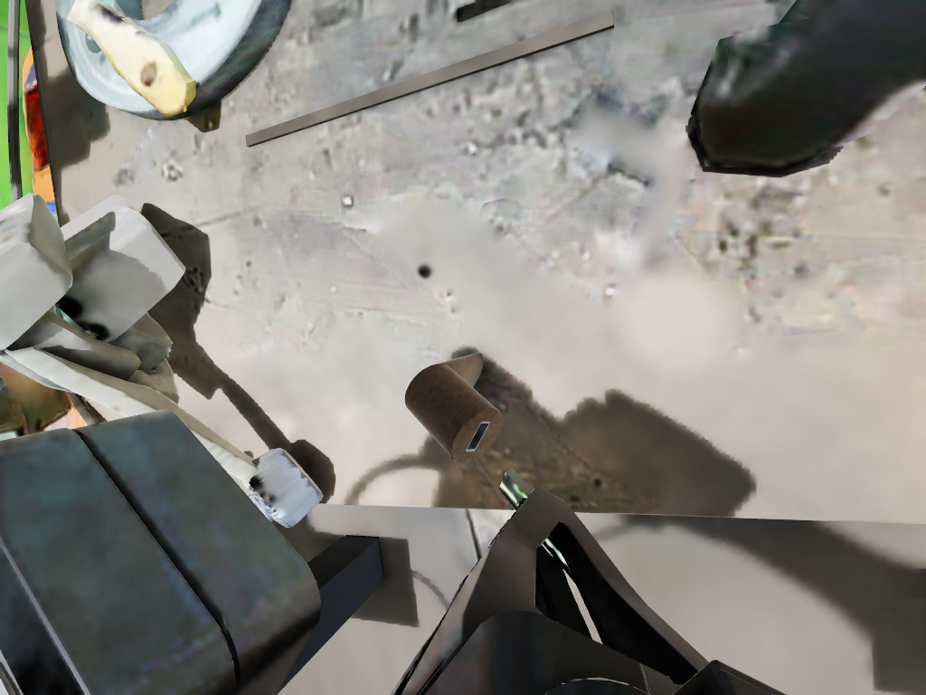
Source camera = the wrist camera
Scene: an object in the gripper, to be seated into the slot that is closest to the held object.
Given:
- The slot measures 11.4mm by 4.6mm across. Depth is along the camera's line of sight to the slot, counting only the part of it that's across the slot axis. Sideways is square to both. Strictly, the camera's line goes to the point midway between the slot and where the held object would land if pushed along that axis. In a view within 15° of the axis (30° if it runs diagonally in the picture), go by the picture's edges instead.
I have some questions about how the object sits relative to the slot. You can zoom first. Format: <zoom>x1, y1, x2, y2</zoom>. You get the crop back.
<zoom>430, 400, 550, 520</zoom>
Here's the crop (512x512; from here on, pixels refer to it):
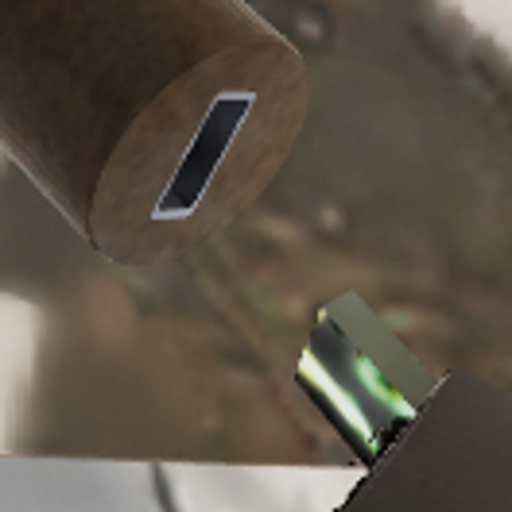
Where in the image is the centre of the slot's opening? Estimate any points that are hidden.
(203, 155)
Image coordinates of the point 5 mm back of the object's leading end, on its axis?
(364, 382)
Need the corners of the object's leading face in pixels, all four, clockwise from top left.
(318, 308), (355, 287), (326, 357), (291, 378)
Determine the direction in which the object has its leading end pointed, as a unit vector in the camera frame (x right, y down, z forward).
[-0.59, -0.58, 0.56]
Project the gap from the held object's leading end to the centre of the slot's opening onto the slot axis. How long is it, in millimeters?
17.8 mm
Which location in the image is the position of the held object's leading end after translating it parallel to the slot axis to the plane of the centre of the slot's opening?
(182, 191)
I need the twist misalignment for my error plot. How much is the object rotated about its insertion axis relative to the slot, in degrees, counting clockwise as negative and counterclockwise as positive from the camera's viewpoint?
26°
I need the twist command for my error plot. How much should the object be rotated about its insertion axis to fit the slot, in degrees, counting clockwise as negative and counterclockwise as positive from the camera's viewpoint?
-26°
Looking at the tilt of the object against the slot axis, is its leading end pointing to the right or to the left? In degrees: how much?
Right, 4°
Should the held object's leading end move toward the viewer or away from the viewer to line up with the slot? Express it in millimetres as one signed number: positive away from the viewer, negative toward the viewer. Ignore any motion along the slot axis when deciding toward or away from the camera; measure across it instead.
-1.6
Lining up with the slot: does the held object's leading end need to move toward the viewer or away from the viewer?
Toward
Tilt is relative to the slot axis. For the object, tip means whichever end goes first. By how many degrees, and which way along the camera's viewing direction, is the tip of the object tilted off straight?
6° toward the camera
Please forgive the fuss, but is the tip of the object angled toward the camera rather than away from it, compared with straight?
Yes
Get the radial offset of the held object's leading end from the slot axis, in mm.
3.7 mm
